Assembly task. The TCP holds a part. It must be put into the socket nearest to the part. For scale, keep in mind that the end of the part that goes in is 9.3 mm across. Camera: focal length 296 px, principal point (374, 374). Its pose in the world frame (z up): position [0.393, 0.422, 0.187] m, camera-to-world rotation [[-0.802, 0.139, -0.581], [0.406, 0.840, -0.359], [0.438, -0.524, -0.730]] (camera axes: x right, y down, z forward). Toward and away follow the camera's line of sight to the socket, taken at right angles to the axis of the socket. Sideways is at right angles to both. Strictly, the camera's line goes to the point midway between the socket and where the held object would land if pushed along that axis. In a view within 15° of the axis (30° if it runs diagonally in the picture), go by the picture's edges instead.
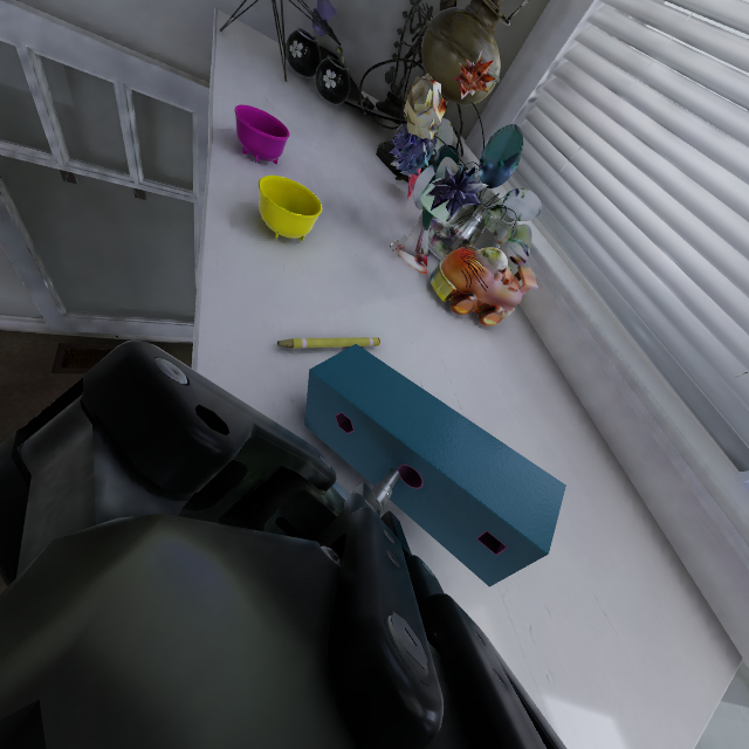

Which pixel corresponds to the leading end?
(394, 472)

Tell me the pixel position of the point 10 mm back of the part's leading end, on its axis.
(385, 486)

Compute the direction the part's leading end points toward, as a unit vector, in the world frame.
[-0.90, -0.42, -0.12]

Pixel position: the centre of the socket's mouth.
(410, 476)

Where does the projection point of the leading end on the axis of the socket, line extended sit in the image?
(404, 484)

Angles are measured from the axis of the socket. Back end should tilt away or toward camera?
away

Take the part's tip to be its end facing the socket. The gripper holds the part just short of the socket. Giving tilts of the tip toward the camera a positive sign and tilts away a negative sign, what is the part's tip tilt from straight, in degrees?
-6°

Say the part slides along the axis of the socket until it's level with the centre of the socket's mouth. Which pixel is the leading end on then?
(401, 465)

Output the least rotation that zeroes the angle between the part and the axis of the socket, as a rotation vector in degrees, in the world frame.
[-3, 7, -4]

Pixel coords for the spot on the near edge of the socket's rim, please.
(415, 470)

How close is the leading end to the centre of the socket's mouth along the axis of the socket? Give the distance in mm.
6 mm

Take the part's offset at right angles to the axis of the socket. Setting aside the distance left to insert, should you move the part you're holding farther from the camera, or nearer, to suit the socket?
Farther

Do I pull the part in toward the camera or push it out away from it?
Push it out away from the camera, 2 mm.

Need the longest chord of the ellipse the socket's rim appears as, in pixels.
28

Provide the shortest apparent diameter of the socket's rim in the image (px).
15

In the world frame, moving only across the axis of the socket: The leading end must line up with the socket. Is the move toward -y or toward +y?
+y

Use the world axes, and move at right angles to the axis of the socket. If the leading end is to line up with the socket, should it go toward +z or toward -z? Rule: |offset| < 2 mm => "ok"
ok

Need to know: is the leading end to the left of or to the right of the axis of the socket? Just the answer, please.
Left

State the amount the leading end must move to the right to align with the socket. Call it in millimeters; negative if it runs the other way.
7

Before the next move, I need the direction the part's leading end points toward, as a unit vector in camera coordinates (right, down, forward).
[0.50, -0.41, 0.76]
